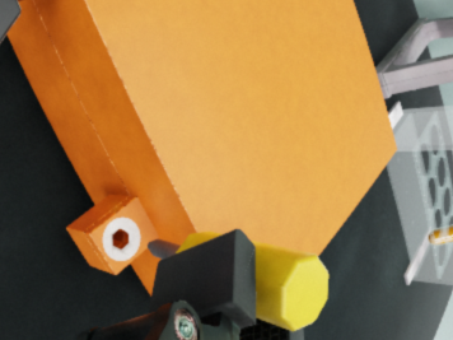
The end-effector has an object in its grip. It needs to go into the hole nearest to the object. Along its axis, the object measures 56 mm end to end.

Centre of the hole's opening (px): (121, 239)
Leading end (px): (150, 245)
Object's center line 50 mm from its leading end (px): (284, 287)
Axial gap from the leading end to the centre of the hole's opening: 27.7 mm
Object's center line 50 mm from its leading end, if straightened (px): (292, 273)
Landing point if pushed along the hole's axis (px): (105, 235)
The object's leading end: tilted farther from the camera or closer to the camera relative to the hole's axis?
Farther
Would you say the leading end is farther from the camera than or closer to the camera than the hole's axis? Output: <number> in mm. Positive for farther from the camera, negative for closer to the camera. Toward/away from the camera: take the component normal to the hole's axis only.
-6.6
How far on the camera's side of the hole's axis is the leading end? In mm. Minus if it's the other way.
6.6
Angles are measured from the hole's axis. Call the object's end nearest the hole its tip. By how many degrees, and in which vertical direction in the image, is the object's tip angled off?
3° up
